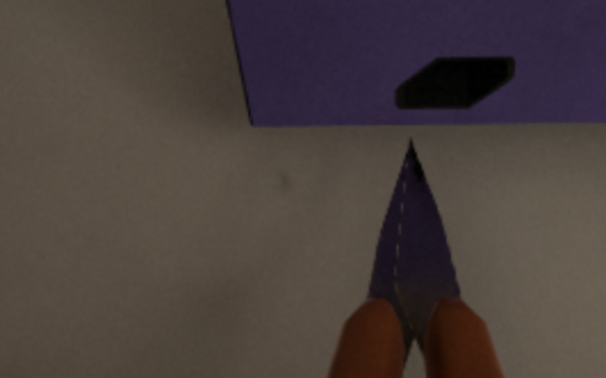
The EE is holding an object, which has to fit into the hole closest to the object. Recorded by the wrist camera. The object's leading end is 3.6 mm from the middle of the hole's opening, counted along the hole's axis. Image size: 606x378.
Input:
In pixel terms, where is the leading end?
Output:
[409, 143]

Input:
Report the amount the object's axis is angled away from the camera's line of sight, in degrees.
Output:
38

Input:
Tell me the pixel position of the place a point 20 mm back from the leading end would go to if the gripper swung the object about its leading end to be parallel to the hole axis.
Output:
[410, 303]

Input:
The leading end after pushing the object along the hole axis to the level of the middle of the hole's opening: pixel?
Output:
[409, 116]

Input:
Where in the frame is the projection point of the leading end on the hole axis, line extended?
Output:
[454, 110]

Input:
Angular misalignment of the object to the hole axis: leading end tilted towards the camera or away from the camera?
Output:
away

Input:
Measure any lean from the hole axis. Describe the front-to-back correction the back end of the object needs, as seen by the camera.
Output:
Leaning away from the camera

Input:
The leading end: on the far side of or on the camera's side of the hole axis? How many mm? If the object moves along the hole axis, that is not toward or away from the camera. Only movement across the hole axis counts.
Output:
5.2 mm to the far side

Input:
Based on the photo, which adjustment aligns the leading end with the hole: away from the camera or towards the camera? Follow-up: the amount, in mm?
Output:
5.2 mm towards
